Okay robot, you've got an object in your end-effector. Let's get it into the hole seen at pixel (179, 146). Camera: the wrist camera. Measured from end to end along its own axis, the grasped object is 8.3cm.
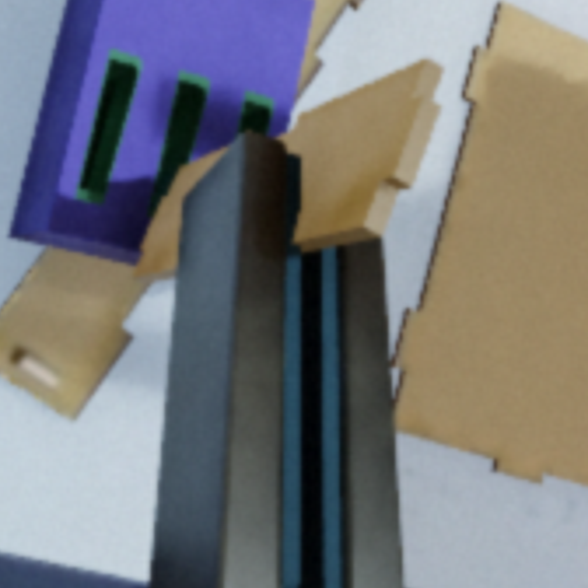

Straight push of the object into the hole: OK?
Not yet. Swing the object's rear end 3 degrees toward the bottom of the picture and 3 degrees to the near side, pivoting on its leading end. Shift the object 12.6 mm toward the top of the picture and 8.2 mm to the far side. Then push it straight in.

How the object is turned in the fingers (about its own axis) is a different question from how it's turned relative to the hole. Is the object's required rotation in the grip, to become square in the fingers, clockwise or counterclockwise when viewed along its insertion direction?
Counterclockwise

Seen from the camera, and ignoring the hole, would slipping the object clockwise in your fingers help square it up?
No

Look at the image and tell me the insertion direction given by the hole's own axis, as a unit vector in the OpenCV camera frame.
[-0.43, 0.06, 0.90]

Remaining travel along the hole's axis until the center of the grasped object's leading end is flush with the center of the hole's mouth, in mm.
2.7 mm

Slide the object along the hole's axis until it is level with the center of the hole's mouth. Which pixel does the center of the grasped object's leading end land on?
(152, 227)

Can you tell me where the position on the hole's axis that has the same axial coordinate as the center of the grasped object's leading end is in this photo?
(184, 145)
